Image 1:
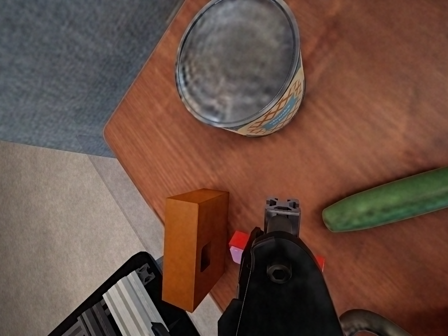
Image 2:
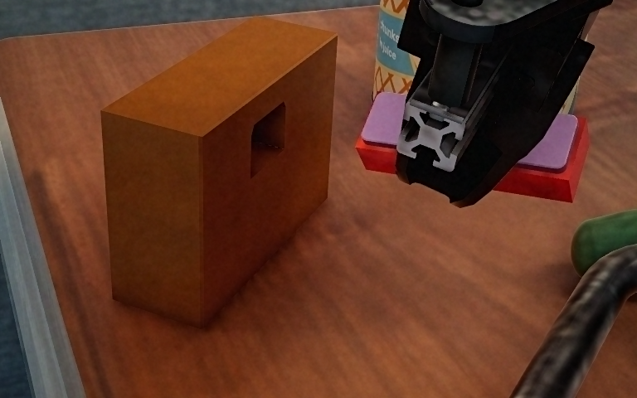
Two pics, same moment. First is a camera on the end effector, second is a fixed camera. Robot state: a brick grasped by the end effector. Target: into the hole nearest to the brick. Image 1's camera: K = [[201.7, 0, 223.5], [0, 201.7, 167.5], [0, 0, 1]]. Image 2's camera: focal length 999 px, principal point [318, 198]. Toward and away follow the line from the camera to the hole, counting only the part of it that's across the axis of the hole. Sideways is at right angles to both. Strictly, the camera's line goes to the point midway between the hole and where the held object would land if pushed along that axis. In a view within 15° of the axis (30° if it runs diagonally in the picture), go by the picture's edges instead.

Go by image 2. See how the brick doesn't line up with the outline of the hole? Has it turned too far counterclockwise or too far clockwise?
counterclockwise

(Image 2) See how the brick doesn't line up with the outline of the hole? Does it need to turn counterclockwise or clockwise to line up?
clockwise

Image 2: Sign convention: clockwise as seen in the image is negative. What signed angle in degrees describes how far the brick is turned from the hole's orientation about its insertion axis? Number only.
33

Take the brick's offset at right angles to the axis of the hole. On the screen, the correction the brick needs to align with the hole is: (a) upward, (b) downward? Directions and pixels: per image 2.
(b) downward

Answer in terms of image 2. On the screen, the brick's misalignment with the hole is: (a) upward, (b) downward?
(a) upward

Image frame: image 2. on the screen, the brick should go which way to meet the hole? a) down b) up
a

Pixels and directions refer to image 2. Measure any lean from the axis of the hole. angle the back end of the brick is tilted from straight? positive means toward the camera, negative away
+5°

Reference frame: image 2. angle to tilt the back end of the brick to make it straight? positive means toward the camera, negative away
-5°

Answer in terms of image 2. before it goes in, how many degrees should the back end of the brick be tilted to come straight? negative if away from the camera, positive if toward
-5°

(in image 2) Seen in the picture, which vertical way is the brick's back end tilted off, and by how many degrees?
Up, 5°

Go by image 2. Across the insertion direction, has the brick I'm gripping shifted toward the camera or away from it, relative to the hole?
It has shifted away from the camera.
